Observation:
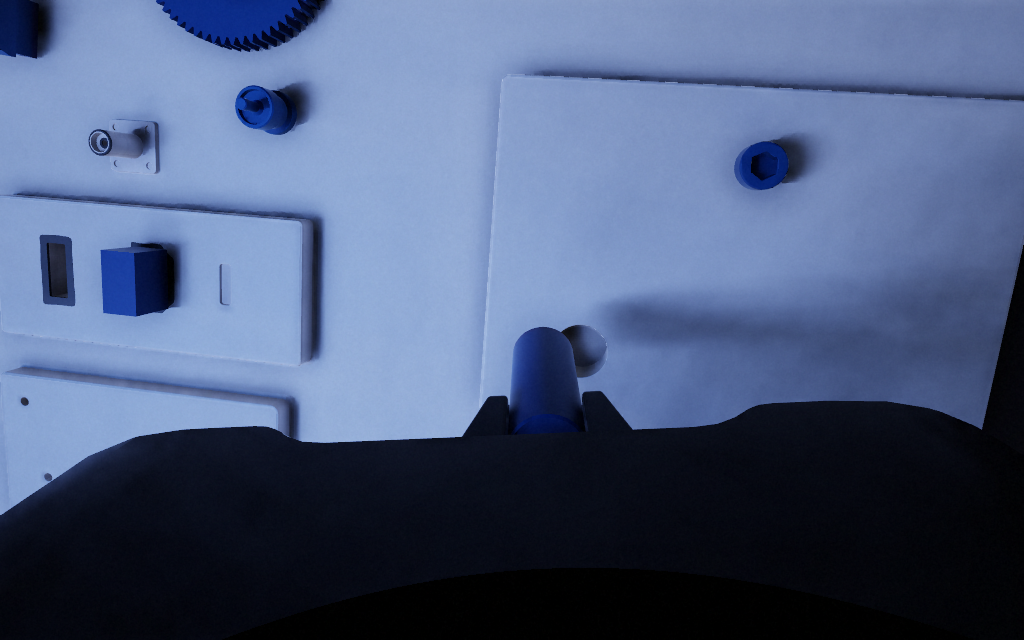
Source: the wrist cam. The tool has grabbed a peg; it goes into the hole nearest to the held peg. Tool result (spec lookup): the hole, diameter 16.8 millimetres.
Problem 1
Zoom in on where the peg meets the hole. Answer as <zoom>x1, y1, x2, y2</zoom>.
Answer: <zoom>450, 250, 690, 490</zoom>
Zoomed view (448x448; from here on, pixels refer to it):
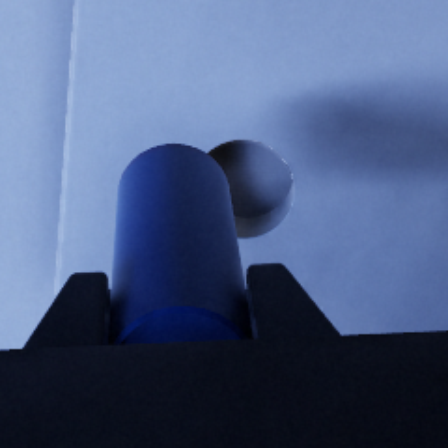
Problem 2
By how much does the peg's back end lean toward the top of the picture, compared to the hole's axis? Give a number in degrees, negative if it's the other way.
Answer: -9
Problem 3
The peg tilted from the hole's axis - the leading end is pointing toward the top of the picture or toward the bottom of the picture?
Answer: up
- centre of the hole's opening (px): [242, 189]
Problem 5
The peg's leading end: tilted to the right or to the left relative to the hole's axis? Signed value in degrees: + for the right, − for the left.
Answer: -7
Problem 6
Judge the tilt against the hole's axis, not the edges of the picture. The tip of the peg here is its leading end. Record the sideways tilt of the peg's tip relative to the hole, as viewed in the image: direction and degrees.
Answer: Left, 7°
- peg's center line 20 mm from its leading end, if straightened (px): [157, 231]
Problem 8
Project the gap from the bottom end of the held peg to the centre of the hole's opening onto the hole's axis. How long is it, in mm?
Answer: Unclear when looking along the axis: roughly 15 to 36 mm. A look from the side would help.
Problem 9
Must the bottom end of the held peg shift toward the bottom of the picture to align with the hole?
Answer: yes
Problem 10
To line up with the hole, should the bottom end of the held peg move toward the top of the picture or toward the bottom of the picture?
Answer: down
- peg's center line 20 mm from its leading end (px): [176, 255]
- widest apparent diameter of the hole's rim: 101 px
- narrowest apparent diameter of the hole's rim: 97 px
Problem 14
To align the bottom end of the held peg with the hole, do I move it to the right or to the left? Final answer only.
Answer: right
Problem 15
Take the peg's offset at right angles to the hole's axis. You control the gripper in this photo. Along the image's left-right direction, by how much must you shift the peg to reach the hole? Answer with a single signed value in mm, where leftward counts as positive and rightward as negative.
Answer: -8.6 mm
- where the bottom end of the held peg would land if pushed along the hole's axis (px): [191, 151]
